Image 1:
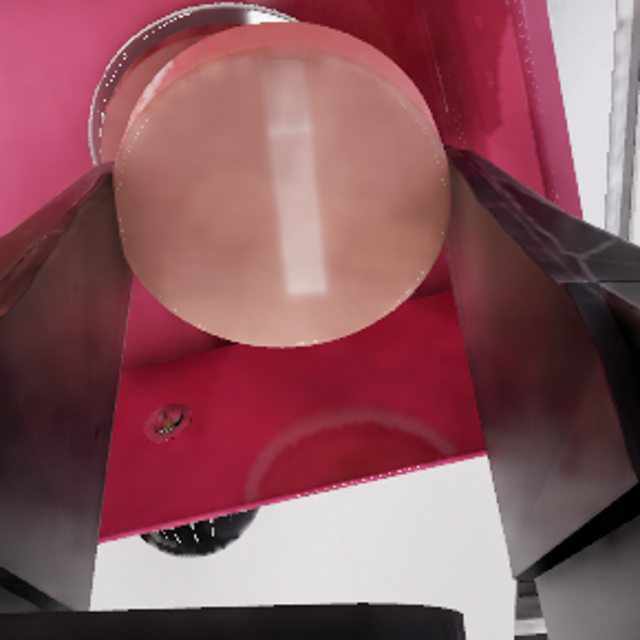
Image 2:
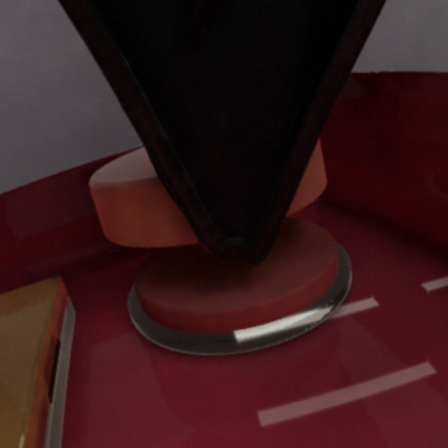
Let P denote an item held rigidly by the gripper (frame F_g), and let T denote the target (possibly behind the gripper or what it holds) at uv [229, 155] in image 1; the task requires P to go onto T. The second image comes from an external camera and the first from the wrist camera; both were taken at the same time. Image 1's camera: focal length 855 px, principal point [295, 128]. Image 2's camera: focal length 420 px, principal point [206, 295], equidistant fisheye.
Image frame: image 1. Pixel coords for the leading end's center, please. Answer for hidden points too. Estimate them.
[281, 174]

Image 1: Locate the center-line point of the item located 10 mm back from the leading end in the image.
[282, 201]

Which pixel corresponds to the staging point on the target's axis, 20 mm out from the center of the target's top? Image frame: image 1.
[224, 208]

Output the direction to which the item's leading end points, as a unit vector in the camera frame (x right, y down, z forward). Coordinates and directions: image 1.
[-0.02, -0.40, 0.91]

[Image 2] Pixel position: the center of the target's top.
[232, 252]

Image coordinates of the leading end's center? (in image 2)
[213, 197]

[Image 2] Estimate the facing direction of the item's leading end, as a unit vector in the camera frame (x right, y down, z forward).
[0.23, 0.84, 0.49]

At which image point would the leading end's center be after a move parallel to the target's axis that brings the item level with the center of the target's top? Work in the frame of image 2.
[222, 239]

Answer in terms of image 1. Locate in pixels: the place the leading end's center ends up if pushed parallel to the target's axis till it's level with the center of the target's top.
[281, 145]

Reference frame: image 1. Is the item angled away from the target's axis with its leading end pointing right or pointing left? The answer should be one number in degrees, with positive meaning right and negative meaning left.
1

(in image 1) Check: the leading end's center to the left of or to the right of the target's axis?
Right

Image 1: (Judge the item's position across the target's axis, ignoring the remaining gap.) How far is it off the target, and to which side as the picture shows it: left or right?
10 mm to the right

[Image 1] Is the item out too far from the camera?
No

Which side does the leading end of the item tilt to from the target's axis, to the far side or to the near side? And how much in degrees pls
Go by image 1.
Far side, 1°

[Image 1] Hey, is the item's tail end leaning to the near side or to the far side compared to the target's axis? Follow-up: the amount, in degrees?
Near side, 1°

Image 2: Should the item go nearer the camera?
Yes

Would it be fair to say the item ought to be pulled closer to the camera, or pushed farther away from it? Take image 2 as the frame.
pulled
